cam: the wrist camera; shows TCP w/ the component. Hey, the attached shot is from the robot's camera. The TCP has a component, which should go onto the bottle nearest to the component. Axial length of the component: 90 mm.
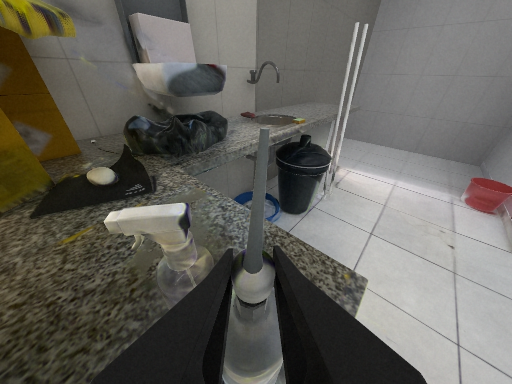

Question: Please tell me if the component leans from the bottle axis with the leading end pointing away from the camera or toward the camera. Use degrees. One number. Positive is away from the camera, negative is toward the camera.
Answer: 10

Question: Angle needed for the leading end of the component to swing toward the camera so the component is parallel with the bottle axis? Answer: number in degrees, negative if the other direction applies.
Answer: 10

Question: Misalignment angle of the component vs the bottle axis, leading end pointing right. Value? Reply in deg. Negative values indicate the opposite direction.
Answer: 1

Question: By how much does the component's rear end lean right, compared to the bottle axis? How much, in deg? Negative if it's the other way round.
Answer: -1

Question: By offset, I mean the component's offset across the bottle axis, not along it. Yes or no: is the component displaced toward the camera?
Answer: No
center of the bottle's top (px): (252, 292)
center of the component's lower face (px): (253, 280)
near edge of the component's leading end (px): (252, 303)
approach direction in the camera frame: [-0.03, 0.83, 0.55]
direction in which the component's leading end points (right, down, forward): [-0.01, 0.72, 0.69]
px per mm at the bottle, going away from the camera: 1.7
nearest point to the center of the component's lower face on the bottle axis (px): (252, 288)
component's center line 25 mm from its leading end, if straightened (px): (253, 254)
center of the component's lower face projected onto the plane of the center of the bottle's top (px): (252, 284)
